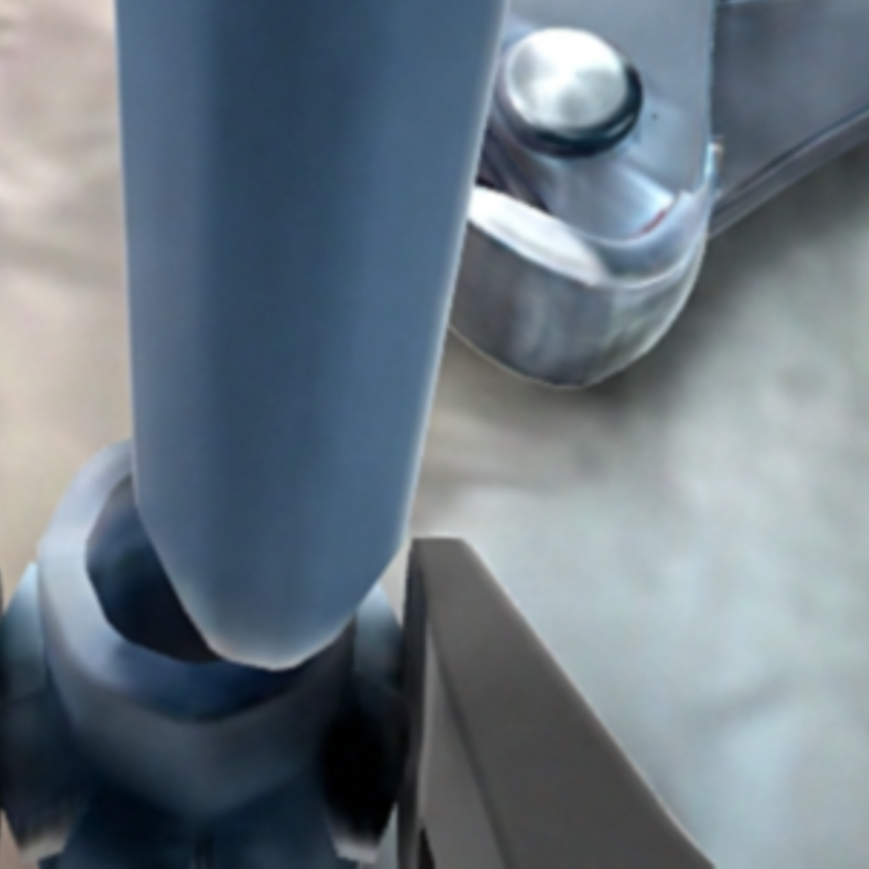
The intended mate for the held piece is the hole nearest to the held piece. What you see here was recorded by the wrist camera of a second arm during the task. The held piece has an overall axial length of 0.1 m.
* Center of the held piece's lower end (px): (267, 588)
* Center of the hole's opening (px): (199, 554)
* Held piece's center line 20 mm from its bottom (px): (287, 317)
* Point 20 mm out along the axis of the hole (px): (201, 327)
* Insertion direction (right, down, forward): [-0.02, 0.63, 0.77]
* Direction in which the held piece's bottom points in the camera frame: [-0.02, 0.64, 0.77]
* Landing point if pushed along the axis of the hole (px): (259, 701)
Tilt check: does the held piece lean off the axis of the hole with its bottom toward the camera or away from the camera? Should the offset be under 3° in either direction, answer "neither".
neither
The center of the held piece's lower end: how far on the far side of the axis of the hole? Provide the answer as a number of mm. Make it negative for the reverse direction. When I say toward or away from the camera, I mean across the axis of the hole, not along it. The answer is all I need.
-6.9
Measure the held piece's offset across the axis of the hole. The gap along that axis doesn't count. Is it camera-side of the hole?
Yes.
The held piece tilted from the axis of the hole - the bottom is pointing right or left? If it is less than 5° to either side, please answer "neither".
neither
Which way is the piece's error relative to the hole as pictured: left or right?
Right
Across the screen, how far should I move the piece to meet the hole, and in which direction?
3.0 mm to the left
